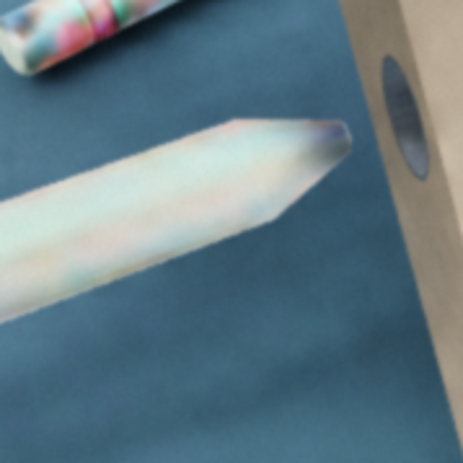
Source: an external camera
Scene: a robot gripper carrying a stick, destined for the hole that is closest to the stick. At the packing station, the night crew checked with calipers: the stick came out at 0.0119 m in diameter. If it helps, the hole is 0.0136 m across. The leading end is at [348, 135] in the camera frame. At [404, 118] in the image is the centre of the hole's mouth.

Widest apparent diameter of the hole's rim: 119 px
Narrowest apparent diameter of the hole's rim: 28 px
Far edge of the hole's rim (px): [391, 122]
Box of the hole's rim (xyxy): [383, 61, 426, 175]
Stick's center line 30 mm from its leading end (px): [88, 230]
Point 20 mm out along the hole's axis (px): [233, 168]
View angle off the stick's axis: 82°
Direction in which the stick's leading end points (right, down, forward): [0.90, -0.35, 0.27]
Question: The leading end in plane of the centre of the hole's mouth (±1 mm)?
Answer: No
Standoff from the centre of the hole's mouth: 6 mm
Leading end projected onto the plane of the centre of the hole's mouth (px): [399, 120]
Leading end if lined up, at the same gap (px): [351, 133]
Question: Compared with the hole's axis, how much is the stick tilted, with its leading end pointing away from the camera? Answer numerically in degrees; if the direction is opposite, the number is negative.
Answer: -2
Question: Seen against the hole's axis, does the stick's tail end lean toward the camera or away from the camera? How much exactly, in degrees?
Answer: Away, 2°
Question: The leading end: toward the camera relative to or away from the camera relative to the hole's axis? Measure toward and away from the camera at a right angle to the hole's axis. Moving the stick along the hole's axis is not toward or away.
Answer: Away
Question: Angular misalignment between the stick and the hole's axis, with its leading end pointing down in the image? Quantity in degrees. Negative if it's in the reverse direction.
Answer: -4
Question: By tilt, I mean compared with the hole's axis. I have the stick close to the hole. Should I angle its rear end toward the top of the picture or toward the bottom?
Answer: Top
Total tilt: 5°
